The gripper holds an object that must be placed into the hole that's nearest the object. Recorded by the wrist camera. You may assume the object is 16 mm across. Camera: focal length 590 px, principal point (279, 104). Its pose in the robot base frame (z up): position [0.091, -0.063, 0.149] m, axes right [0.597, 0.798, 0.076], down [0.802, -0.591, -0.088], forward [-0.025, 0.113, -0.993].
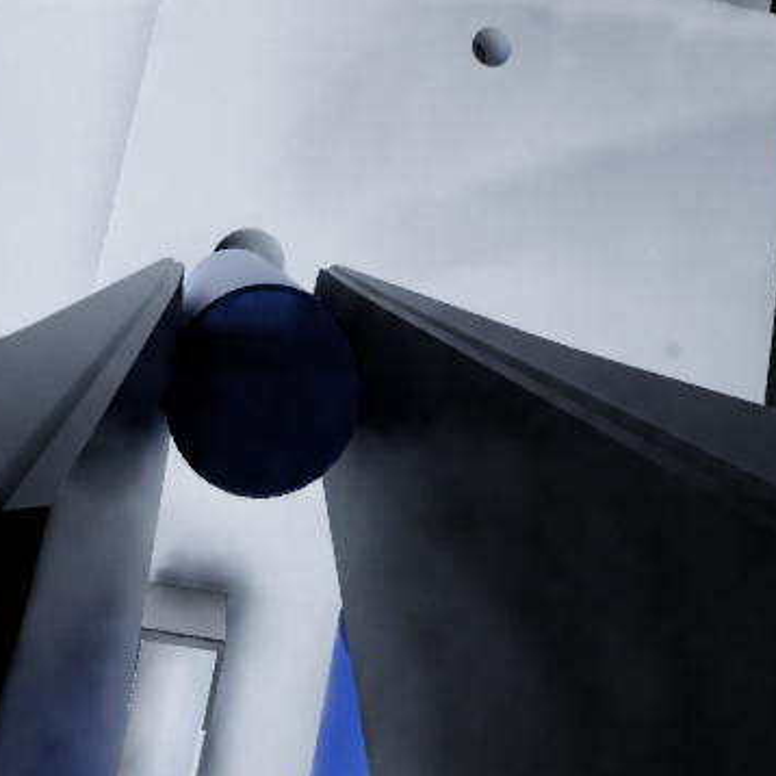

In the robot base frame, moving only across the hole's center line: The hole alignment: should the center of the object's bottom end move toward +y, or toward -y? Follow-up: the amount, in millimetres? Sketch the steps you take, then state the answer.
Move to the right ≈ 3.6 mm, along [0.60, 0.80, 0.00]
Move toward the bottom of the picture ≈ 0.8 mm, along [0.80, -0.60, 0.00]
y: 3.6 × 0.8 + 0.8 × -0.6 = 2.4 mm
Answer: 2.4 mm +y

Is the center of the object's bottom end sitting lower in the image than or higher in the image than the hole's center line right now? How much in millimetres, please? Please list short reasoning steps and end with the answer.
Leading end at (232, 299), hole at (249, 268)
Gap along the axis ≈ 30.8 mm
Pushed straight in, it lands at (232, 264)
Its miss has a component of 3.8 px toward the top of the picture
Scale that way ≈ 4.8 px/mm
Offset = 3.8 / 4.8 = 0.8 mm
Answer: 0.8 mm higher

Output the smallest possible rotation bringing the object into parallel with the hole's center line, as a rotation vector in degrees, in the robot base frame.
[6, 2, 0]

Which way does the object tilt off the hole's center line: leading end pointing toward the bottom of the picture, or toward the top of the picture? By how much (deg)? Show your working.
Leading end at (232, 299)
30 mm back along its center line: (247, 339)
If it were straight, that would be at (230, 366)
The difference has a component of 26.0 px toward the top of the picture
At about 9.38 px/mm, that's 26.0 / 9.38 = 2.8 mm
Its back end leans asin(2.8 / 30) = 5° that way, so its leading end points toward the bottom of the picture
Answer: 5° down

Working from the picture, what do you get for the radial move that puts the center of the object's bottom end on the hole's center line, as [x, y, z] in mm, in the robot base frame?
[2.8, 2.4, 0.0]

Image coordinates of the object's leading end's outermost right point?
(281, 298)

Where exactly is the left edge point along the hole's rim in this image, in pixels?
(209, 268)

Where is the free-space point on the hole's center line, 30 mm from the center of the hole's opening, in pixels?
(254, 303)

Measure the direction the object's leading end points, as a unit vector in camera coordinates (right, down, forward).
[-0.13, 0.18, 0.97]

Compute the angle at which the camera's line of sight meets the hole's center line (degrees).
11

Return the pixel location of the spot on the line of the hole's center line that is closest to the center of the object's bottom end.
(254, 304)
